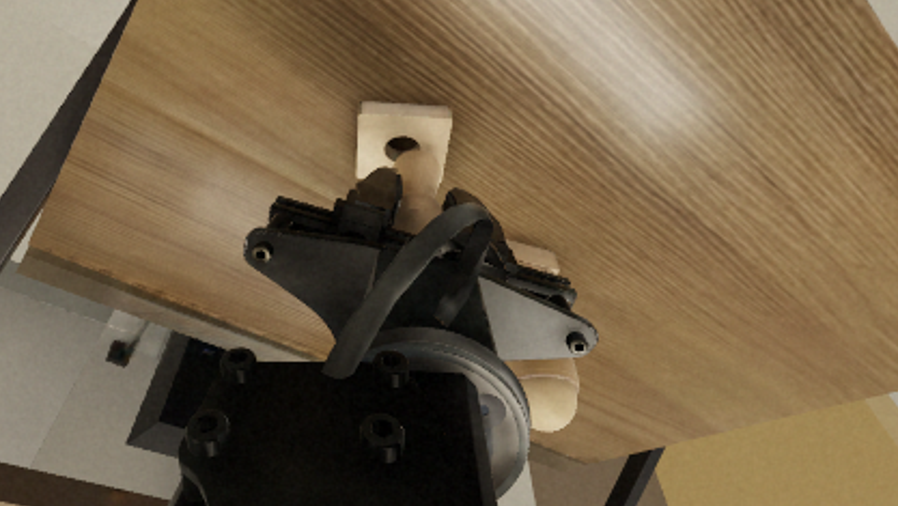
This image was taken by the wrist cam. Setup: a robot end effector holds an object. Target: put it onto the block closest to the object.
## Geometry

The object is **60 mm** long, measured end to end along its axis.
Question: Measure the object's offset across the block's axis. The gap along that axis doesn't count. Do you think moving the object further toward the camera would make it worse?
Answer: No
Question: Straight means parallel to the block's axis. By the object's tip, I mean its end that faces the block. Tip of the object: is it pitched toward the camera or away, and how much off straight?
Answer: Away, 24°
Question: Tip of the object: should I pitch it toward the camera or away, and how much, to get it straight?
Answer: Toward, 24°
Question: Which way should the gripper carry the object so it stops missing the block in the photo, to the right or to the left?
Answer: It should carry it to the left.
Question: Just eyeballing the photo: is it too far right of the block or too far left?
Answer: It's too far right.
